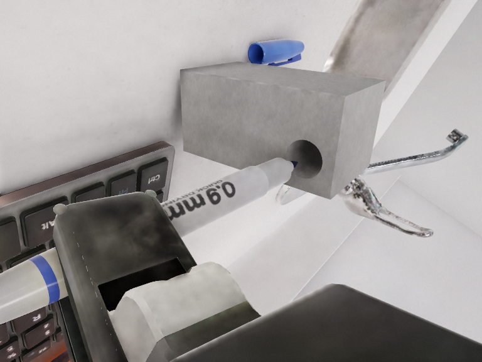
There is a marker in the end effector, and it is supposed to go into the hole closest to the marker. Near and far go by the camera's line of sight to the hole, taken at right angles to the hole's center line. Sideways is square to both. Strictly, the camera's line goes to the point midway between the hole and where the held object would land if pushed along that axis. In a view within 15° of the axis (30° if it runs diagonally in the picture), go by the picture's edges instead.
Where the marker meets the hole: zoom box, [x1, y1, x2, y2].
[240, 110, 360, 230]
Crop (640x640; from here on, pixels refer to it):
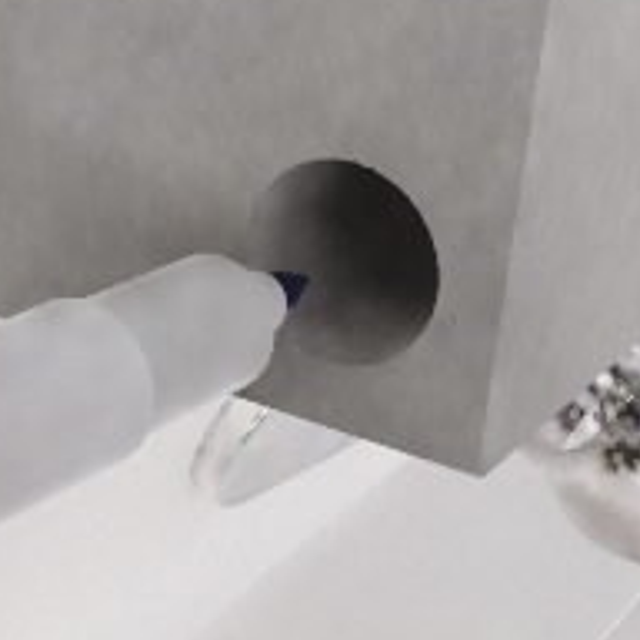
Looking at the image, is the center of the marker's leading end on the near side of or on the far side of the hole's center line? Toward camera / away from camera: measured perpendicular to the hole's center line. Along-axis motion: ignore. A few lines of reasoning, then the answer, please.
Leading end at (305, 280), hole at (339, 264)
Gap along the axis ≈ 2.7 mm
Pushed straight in, it lands at (321, 270)
Its miss has a component of 18.6 px to the far side
Scale that way ≈ 10.65 px/mm
Offset = 18.6 / 10.65 = 1.7 mm
So: Far side
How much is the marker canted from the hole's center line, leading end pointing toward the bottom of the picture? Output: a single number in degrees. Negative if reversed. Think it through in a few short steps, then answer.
Leading end at (305, 280)
30 mm back along its center line: (81, 383)
If it were straight, that would be at (87, 409)
The difference has a component of 25.7 px toward the top of the picture
At about 14.89 px/mm, that's 25.7 / 14.89 = 1.7 mm
Its back end leans asin(1.7 / 30) = 3° that way, so its leading end points toward the bottom of the picture
So: +3
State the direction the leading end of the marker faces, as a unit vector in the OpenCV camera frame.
[0.62, -0.27, 0.74]
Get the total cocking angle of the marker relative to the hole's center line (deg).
4°
